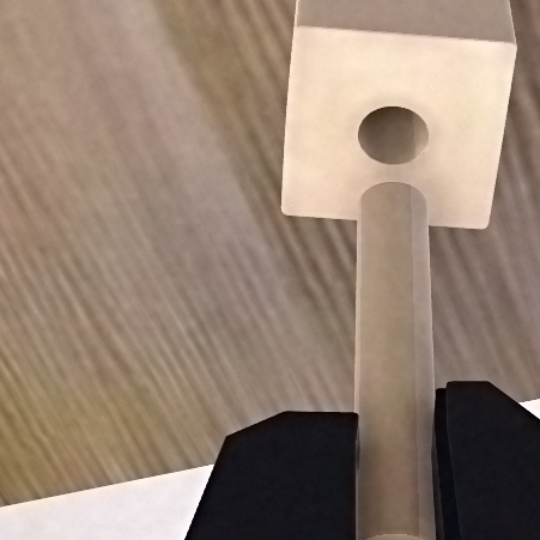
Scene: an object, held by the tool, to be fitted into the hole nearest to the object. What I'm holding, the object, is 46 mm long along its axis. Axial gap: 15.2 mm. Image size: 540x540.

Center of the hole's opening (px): (393, 136)
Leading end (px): (392, 204)
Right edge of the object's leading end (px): (427, 203)
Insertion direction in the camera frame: [0.04, -0.52, 0.85]
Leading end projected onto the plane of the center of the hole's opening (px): (390, 134)

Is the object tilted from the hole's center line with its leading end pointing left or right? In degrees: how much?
Right, 1°

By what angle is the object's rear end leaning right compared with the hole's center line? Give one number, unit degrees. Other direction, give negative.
-1

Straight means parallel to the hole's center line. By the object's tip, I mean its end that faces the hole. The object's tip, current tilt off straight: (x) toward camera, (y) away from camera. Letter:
x

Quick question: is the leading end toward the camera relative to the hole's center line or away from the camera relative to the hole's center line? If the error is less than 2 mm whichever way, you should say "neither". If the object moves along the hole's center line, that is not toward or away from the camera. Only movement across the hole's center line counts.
neither

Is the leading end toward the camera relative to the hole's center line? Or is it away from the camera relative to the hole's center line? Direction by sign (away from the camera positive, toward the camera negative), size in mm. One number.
-0.3
